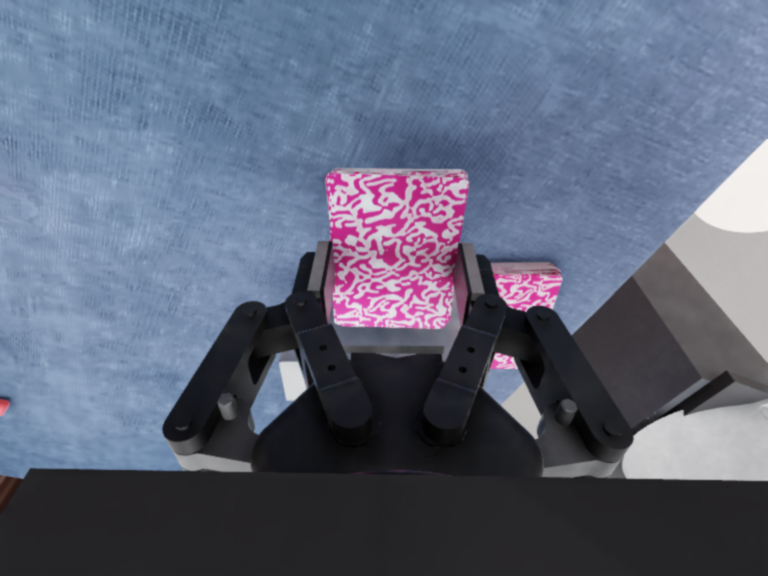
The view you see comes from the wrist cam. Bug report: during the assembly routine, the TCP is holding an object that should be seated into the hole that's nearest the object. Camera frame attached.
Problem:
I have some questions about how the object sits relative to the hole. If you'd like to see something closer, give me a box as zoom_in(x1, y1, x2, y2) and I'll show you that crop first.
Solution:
zoom_in(250, 120, 570, 440)
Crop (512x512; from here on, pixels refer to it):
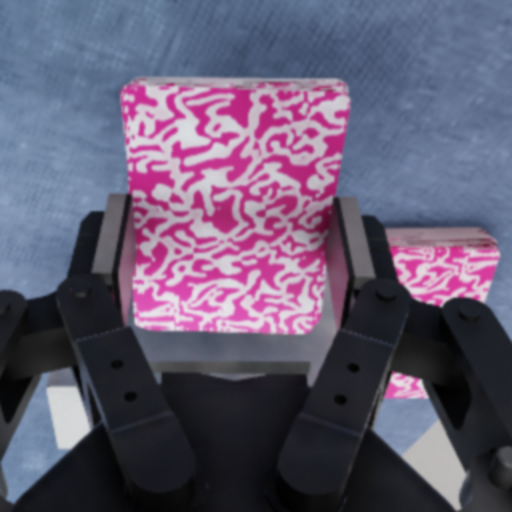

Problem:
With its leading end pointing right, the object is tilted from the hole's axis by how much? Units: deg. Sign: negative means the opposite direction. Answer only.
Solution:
1

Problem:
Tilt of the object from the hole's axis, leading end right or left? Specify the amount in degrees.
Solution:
1° right

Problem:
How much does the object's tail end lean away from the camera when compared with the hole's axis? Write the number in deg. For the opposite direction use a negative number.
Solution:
0

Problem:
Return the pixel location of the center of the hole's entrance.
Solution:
x=226, y=367

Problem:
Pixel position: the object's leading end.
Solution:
x=227, y=328

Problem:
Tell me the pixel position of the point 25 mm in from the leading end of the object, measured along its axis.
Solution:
x=229, y=271

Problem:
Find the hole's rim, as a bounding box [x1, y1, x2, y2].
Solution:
[138, 361, 314, 374]

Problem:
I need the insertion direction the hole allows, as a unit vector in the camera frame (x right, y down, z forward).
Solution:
[-0.02, 0.77, 0.64]

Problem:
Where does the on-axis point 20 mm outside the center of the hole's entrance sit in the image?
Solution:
x=228, y=326

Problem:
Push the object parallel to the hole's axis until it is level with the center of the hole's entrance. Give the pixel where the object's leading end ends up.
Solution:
x=226, y=368

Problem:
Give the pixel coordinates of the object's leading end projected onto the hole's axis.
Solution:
x=228, y=327

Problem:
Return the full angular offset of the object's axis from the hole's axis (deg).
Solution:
1
